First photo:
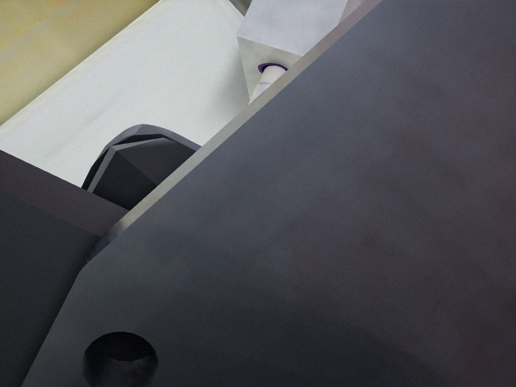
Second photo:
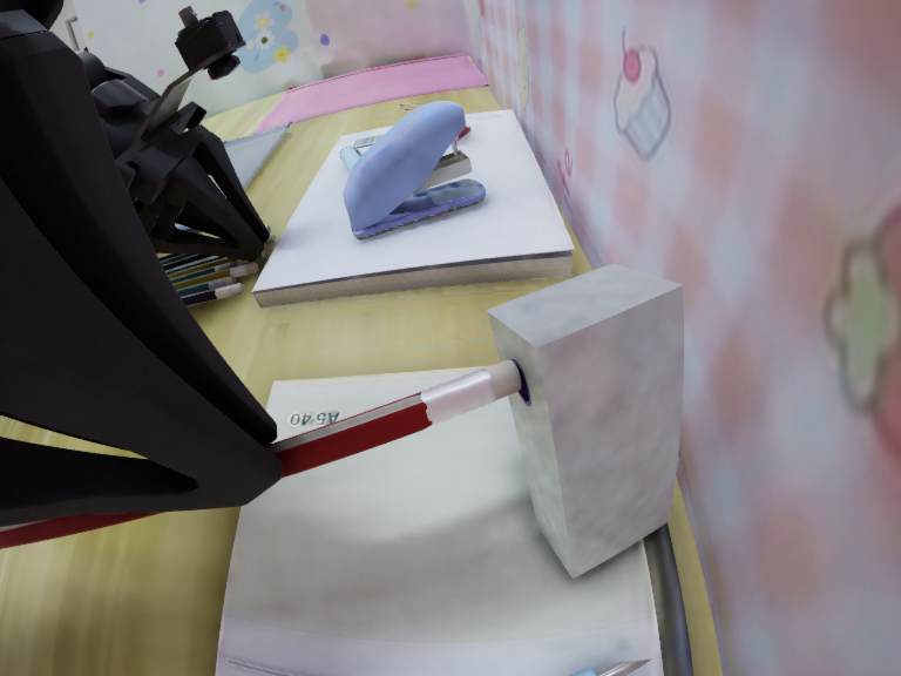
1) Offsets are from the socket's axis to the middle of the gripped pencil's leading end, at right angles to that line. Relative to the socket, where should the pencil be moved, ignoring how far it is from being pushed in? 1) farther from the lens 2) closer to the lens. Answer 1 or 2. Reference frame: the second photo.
1
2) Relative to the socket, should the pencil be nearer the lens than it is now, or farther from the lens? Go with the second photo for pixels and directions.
Farther
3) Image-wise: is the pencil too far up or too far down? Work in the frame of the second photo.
Too far up
